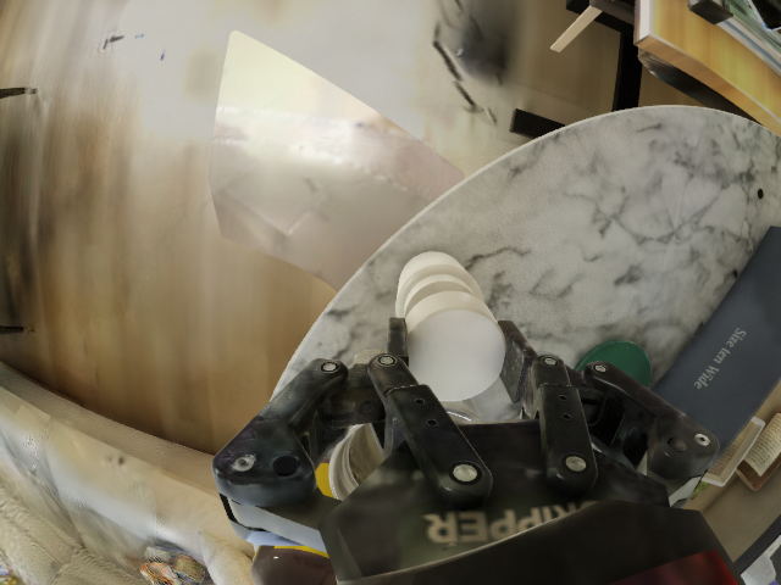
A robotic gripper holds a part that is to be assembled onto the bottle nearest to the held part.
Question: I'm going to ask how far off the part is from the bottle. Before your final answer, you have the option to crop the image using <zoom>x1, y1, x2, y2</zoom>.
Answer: <zoom>340, 240, 520, 420</zoom>
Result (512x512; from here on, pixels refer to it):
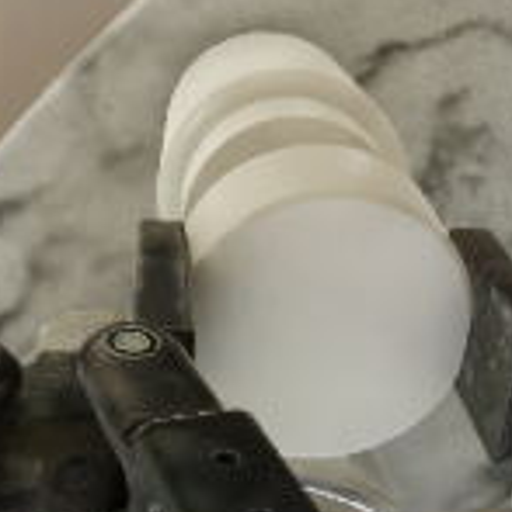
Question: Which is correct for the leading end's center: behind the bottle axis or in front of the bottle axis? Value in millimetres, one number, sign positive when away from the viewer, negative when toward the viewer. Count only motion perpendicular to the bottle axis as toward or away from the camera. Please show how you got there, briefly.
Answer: Leading end at [310, 277], bottle at [296, 230]
Gap along the axis ≈ 18.8 mm
Pushed straight on, it lands at [300, 243]
Its miss has a component of 13.9 px away from the viewer
Scale that way ≈ 5.32 px/mm
Offset = 13.9 / 5.32 = 2.6 mm
Answer: 2.6
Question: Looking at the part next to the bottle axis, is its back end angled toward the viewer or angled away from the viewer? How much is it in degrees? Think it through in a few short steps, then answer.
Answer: If it were straight, the part would be seen about 20° from end-on
It's seen about 29° from end-on
Its back end leans 29 - 20 = 9° away from the viewer, so its leading end points toward the viewer
Answer: away, 9°
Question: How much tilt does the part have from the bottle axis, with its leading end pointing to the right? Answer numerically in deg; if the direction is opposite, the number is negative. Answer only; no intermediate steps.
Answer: -1
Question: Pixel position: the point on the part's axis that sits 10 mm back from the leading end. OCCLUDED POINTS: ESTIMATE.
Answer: [320, 306]
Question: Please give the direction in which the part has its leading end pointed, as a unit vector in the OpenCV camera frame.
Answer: [-0.01, -0.35, 0.94]
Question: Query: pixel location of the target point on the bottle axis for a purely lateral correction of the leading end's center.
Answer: [306, 262]
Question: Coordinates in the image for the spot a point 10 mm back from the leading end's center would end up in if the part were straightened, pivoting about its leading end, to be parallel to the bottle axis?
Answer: [316, 298]
